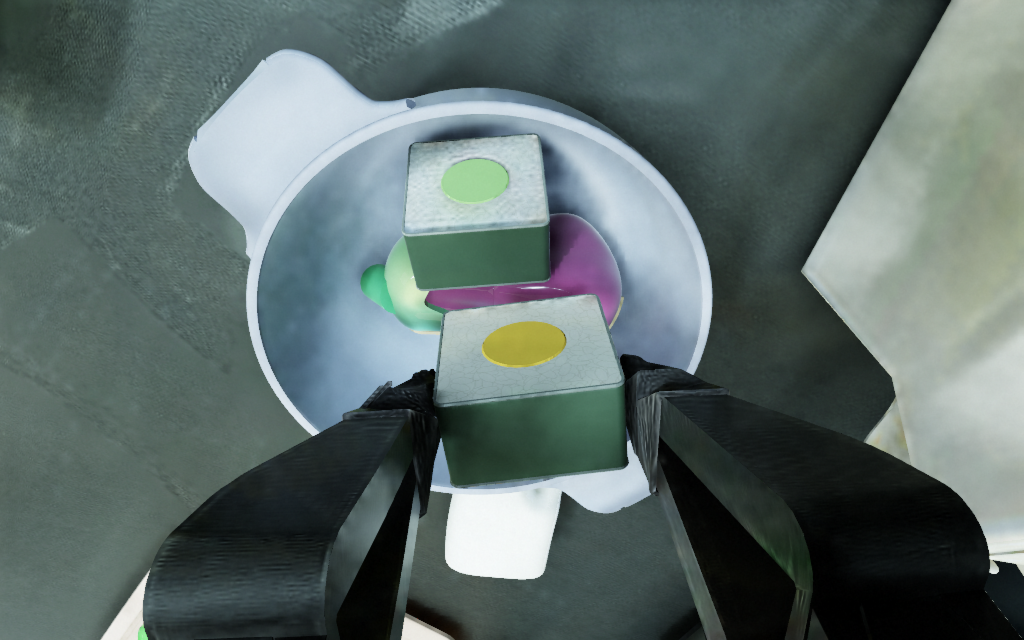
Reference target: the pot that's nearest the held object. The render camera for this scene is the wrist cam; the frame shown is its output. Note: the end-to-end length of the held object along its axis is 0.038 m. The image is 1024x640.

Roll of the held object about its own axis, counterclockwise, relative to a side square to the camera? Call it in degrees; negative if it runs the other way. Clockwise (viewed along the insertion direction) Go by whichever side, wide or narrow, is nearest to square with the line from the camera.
1

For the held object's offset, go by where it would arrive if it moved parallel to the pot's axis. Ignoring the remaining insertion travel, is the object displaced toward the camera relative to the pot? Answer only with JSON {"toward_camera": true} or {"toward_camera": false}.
{"toward_camera": true}

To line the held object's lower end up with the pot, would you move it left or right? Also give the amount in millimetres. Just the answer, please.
10.2 mm left

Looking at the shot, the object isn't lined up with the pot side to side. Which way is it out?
Right

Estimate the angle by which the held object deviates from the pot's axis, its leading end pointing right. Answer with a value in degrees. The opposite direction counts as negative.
0

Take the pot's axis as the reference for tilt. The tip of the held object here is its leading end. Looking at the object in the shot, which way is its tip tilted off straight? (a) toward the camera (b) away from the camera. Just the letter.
b

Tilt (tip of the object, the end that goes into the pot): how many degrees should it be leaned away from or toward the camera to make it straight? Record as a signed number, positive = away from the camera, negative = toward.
-3°

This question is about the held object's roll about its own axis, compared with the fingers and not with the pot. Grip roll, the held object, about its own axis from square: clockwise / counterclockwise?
Counterclockwise
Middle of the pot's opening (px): [483, 333]
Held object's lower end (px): [524, 339]
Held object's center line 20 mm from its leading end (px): [529, 386]
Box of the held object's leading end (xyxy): [442, 291, 601, 384]
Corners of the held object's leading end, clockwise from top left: [442, 310], [597, 291], [601, 367], [457, 384]
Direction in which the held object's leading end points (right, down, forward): [-0.04, -0.49, 0.87]
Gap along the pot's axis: 5.1 mm
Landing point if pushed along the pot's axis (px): [523, 328]
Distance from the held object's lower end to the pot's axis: 10.2 mm
